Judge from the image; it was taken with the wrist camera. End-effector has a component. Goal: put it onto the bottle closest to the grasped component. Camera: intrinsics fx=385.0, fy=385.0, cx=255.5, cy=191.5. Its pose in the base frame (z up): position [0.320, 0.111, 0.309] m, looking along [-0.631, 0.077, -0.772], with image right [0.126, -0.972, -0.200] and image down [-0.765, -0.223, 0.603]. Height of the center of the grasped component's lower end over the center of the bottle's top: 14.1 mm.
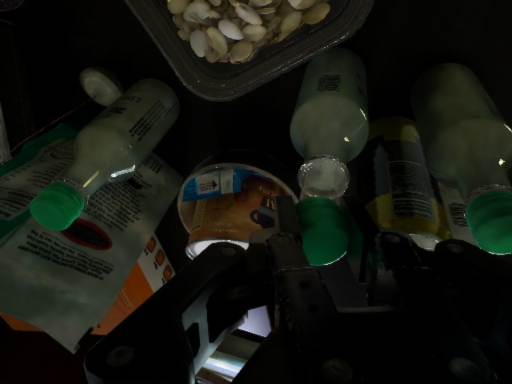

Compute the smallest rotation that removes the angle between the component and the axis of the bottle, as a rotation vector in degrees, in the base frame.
[-12, -6, 0]
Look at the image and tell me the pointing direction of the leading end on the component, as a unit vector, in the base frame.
[-0.10, 0.21, -0.97]
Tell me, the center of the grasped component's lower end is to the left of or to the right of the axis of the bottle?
Left
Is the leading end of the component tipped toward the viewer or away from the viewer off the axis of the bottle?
Away
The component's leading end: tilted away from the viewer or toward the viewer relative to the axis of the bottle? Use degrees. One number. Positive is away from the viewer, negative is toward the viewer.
4
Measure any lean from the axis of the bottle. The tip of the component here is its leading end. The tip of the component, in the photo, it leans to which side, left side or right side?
left
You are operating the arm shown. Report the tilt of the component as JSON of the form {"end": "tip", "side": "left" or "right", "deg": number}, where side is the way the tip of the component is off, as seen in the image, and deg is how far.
{"end": "tip", "side": "left", "deg": 13}
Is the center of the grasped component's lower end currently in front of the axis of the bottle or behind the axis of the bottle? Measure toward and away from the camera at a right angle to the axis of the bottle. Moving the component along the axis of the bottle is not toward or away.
Behind
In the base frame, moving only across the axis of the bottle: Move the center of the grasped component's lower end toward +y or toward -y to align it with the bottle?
-y
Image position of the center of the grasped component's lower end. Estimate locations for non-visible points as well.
[314, 218]
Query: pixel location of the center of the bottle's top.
[321, 198]
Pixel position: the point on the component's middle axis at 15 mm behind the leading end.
[319, 240]
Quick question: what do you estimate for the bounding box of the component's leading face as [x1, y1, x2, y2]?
[287, 196, 341, 239]
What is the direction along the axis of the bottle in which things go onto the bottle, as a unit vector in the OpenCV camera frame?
[0.20, -0.60, 0.77]
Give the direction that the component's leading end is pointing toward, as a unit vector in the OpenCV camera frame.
[-0.03, -0.56, 0.83]
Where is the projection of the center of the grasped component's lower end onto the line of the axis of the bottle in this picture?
[318, 217]
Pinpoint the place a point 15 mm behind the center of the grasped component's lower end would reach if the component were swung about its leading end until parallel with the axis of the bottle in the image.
[311, 241]
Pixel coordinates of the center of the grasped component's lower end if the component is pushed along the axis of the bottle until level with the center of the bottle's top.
[316, 199]
